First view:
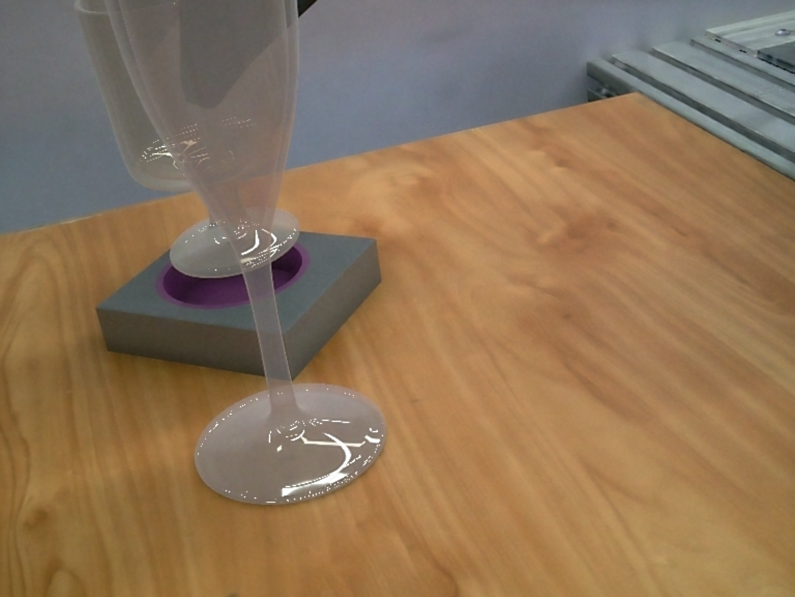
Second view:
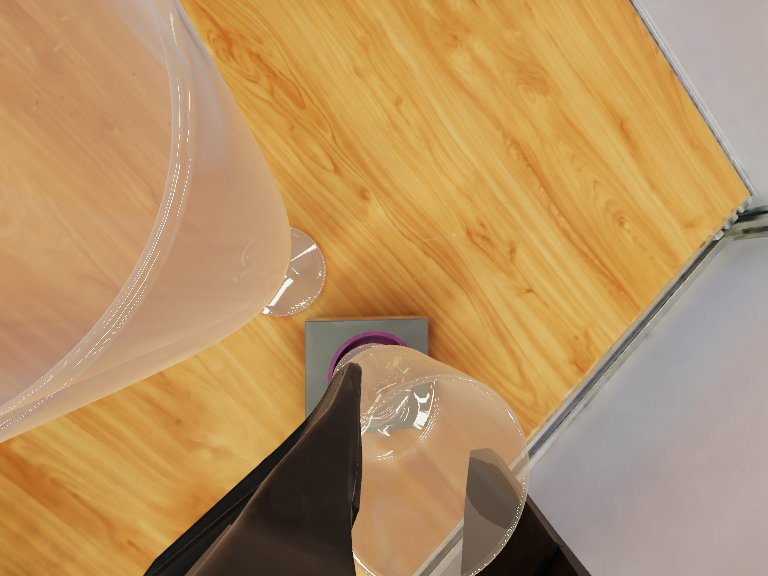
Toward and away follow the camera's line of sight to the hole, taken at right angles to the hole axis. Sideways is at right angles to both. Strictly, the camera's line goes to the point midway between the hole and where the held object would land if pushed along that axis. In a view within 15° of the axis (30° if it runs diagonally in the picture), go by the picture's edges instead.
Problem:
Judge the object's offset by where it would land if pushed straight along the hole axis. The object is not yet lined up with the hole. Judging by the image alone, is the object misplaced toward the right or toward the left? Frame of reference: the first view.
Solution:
Toward the right
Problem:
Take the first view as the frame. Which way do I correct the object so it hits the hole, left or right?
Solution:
left
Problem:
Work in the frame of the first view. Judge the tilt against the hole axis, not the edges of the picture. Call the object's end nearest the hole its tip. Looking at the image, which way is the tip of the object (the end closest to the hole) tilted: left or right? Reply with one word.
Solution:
right
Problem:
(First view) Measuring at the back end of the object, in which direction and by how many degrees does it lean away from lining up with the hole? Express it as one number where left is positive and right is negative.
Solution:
+4°
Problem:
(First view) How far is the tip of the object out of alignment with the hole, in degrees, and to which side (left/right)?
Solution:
4 degrees, right
